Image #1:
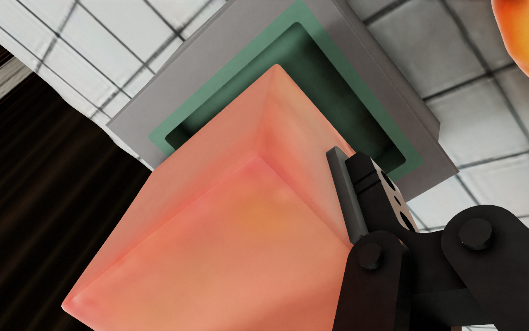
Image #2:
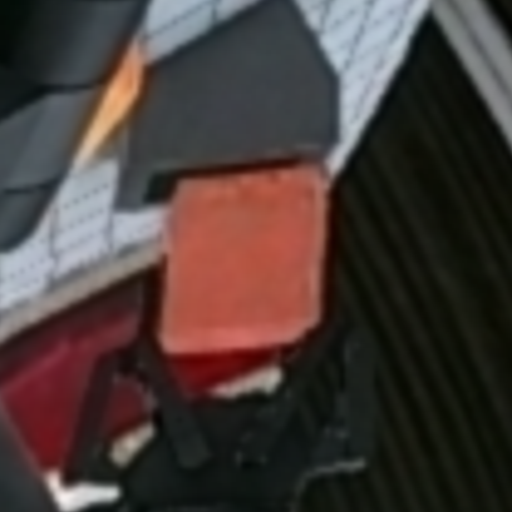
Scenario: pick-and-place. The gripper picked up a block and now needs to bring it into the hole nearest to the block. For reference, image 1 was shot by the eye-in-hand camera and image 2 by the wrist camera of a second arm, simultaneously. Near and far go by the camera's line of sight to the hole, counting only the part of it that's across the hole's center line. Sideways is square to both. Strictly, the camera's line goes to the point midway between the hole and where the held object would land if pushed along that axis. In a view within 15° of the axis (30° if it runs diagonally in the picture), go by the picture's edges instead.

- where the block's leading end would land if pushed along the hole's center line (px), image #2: (245, 177)
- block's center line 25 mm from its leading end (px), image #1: (264, 219)
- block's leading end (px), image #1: (269, 181)

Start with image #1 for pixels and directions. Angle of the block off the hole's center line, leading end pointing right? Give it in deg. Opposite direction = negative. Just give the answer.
-0.1
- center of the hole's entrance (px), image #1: (284, 150)
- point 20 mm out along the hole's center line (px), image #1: (282, 175)
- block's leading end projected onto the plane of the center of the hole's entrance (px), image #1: (270, 175)
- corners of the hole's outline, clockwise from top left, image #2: (152, 171), (303, 156), (279, 191), (141, 204)

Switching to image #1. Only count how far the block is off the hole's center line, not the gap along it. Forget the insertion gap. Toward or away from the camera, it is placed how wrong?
Too far away from the camera

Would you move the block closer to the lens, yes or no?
Yes

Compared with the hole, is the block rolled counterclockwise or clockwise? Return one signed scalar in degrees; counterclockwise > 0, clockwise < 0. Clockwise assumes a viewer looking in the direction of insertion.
0.9
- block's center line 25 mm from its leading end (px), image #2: (241, 243)
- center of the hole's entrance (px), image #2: (219, 182)

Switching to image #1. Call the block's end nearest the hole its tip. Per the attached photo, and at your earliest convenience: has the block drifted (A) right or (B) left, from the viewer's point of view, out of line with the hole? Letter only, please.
B

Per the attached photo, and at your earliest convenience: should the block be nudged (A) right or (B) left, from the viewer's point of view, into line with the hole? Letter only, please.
A
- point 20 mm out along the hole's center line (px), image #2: (216, 225)
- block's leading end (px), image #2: (244, 189)
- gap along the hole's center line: 5.4 mm

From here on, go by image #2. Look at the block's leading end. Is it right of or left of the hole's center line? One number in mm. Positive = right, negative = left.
12.6

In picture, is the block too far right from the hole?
Yes
